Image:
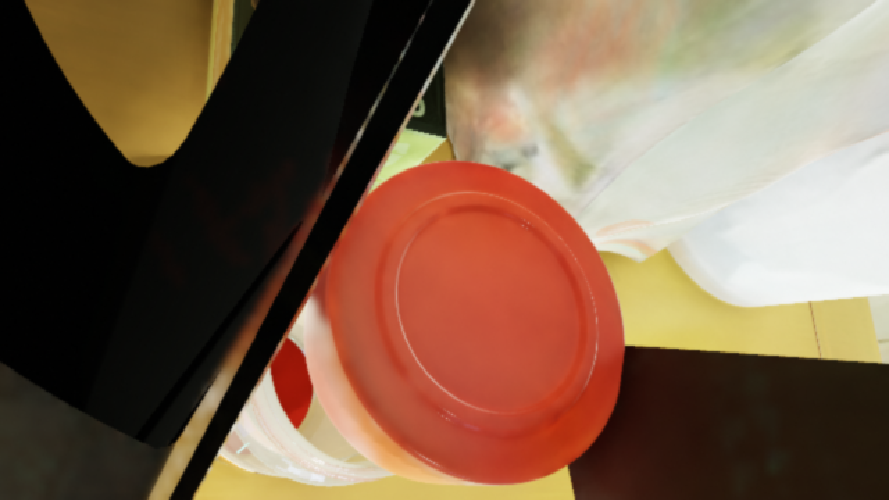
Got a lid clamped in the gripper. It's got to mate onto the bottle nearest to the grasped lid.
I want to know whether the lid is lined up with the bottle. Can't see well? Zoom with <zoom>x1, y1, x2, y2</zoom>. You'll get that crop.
<zoom>150, 0, 650, 500</zoom>
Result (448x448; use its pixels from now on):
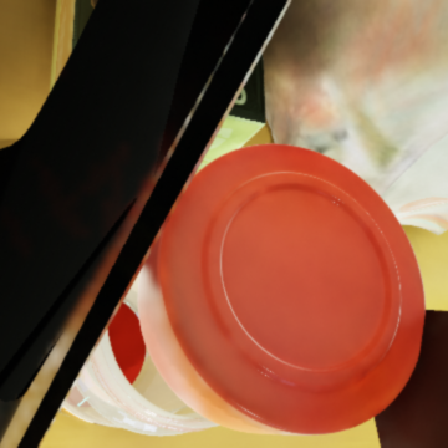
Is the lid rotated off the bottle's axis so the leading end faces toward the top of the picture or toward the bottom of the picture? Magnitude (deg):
down, 7°
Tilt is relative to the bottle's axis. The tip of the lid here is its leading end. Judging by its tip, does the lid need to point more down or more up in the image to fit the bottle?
up
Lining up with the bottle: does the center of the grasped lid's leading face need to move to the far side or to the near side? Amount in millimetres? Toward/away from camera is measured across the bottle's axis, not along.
near side, 9.9 mm
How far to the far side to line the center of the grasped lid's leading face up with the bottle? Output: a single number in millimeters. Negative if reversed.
-9.9
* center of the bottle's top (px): (207, 313)
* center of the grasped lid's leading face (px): (259, 301)
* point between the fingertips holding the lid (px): (274, 271)
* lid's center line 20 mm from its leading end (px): (306, 274)
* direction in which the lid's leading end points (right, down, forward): [-0.42, 0.37, 0.83]
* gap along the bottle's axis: 5.1 mm
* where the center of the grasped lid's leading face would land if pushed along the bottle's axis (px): (248, 305)
